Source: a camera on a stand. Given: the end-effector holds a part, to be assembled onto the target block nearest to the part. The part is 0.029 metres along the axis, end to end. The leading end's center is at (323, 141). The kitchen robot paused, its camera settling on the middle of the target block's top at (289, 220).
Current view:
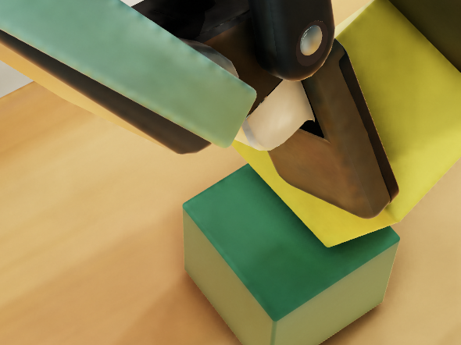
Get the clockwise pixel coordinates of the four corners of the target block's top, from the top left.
(179, 203), (303, 126), (403, 237), (274, 322)
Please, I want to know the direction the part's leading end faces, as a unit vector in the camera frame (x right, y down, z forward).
[-0.21, 0.25, 0.95]
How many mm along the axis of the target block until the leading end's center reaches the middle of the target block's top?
7.5 mm
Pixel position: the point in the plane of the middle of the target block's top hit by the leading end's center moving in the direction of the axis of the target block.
(320, 161)
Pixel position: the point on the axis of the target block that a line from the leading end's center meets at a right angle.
(291, 201)
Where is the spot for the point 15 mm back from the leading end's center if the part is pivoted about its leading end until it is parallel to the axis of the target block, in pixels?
(329, 98)
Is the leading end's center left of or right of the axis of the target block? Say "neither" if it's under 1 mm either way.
Right
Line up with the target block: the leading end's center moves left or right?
Left
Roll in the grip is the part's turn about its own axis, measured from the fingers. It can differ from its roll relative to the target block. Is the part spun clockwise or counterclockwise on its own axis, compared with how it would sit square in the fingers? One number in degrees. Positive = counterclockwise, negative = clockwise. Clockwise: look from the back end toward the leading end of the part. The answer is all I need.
-1
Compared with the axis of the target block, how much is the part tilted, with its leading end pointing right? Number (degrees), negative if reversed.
-21
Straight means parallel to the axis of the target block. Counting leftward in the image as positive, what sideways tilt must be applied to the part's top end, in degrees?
21°
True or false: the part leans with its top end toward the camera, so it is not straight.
True
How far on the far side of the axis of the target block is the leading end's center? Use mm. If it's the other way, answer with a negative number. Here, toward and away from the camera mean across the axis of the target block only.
13.6
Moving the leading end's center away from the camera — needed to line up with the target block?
No
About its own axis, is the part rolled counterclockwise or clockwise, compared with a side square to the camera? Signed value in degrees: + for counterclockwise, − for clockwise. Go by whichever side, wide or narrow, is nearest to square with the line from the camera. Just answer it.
14
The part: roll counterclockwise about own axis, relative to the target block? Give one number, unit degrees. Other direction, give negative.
13
